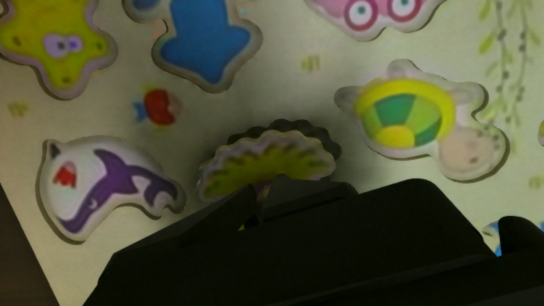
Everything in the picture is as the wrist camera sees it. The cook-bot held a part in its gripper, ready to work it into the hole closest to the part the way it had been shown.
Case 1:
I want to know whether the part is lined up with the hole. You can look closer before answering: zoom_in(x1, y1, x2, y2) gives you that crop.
zoom_in(160, 70, 380, 290)
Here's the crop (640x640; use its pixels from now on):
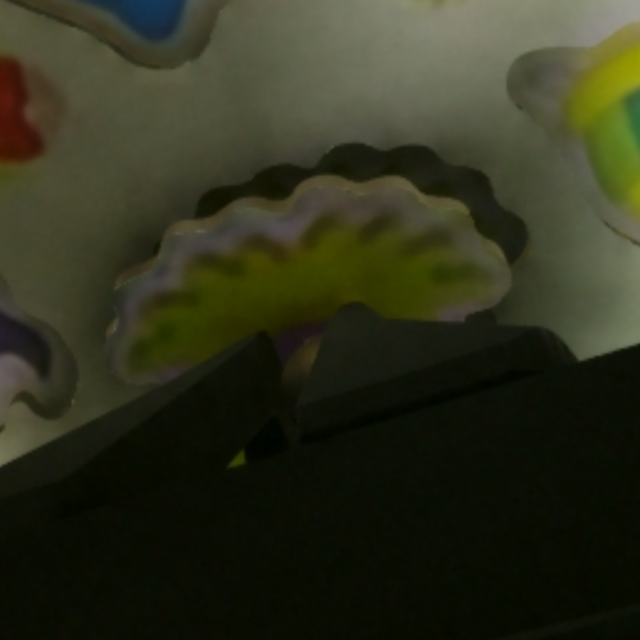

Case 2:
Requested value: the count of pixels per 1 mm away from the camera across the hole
5.9

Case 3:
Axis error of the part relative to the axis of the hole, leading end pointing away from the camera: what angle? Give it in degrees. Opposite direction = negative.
-10

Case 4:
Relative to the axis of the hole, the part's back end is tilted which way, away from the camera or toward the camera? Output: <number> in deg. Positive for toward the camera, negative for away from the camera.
-10

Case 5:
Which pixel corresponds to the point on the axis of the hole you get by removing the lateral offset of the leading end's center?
[341, 336]

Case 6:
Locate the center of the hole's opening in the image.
[340, 317]

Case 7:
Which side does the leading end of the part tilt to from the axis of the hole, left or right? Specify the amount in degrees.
left, 3°

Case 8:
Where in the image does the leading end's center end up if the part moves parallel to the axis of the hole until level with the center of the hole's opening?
[314, 321]

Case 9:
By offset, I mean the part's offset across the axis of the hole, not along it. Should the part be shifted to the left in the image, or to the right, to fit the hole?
It should be shifted to the right.

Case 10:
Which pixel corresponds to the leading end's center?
[314, 340]

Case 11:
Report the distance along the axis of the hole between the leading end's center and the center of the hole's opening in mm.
7 mm

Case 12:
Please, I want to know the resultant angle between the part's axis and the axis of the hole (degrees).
11°
